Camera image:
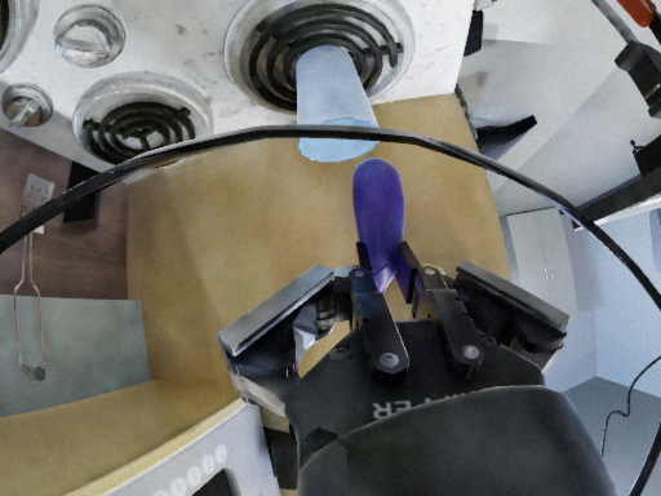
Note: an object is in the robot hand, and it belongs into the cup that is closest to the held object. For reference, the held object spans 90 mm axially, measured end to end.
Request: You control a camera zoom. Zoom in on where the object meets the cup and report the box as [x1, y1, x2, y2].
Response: [220, 110, 460, 350]
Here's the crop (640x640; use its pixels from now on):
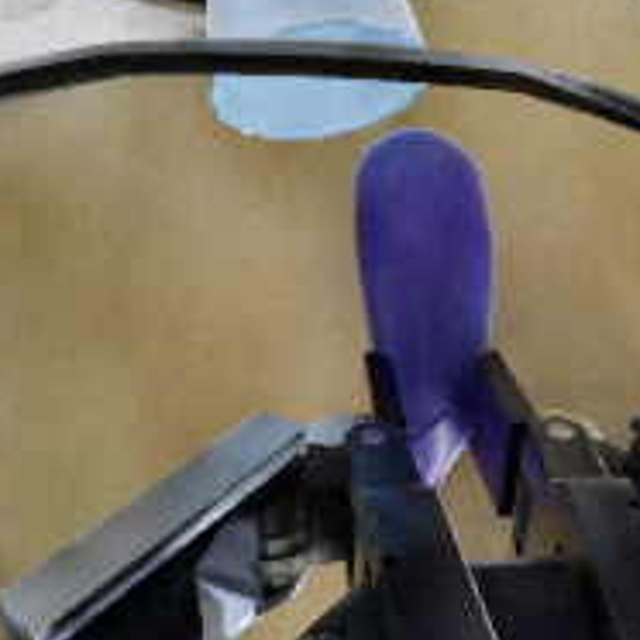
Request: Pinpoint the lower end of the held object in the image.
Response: [410, 130]
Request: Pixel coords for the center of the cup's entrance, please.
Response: [321, 87]
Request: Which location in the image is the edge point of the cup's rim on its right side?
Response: [427, 66]
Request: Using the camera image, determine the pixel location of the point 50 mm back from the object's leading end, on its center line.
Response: [429, 343]
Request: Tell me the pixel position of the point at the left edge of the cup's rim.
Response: [217, 111]
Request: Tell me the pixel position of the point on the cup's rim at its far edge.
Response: [336, 133]
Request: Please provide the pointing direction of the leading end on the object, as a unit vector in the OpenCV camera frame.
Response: [-0.07, -1.00, -0.02]
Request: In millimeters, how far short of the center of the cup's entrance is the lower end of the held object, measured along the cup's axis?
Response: 5.2 mm
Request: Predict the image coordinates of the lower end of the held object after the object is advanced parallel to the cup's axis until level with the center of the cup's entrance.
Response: [405, 111]
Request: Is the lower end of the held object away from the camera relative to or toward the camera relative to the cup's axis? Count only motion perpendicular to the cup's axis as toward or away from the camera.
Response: Away
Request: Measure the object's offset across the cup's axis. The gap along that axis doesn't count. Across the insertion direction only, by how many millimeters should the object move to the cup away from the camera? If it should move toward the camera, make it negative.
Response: -18.7 mm
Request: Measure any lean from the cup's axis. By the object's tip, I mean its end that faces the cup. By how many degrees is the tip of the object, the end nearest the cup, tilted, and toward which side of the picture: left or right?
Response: 6° to the right
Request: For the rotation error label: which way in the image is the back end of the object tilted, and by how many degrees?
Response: Left, 6°
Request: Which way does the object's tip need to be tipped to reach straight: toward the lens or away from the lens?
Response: Away from the lens, by 10°.
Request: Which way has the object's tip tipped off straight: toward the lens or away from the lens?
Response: Toward the lens, by 10°.
